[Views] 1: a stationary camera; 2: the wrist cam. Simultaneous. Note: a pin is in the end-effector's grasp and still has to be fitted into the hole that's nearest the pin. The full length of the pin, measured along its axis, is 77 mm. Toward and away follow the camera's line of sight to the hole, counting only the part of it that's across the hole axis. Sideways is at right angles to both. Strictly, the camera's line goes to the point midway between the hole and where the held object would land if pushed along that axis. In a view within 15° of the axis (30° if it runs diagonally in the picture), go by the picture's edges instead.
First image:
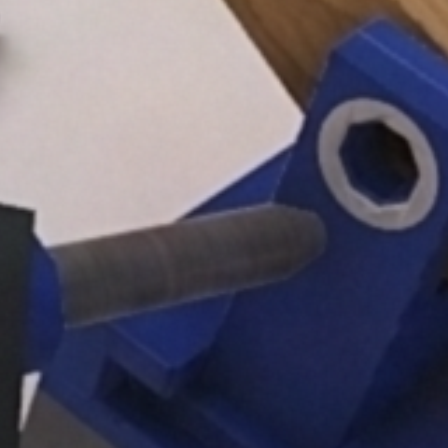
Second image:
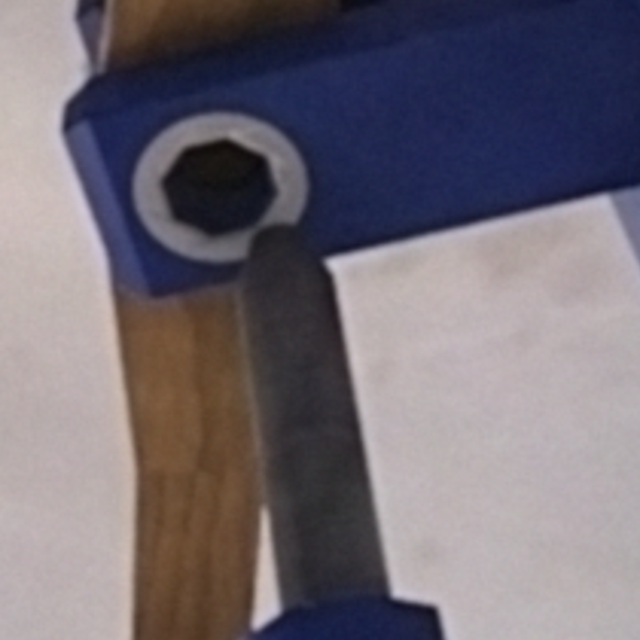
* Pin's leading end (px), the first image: (315, 233)
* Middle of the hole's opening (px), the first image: (377, 164)
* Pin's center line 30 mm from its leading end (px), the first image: (64, 285)
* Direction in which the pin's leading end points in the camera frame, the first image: [0.75, -0.15, 0.64]
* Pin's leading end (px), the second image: (278, 237)
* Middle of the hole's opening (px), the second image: (220, 189)
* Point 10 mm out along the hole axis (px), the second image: (224, 253)
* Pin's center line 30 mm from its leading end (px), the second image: (332, 580)
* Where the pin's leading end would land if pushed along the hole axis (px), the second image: (270, 174)
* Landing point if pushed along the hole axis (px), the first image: (365, 196)

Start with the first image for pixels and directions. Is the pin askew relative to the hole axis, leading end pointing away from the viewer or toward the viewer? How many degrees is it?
Toward, 8°

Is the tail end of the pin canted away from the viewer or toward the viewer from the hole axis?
Away

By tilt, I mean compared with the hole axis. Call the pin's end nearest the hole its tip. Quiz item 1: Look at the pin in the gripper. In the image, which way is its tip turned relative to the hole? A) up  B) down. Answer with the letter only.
B

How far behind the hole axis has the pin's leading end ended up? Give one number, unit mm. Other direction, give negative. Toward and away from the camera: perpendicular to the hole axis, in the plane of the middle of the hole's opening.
4

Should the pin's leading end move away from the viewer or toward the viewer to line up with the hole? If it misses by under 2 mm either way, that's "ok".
Toward

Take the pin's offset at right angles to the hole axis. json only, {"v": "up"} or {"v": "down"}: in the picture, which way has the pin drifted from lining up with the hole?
{"v": "down"}

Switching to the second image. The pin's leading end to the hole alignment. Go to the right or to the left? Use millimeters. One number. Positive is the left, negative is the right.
4
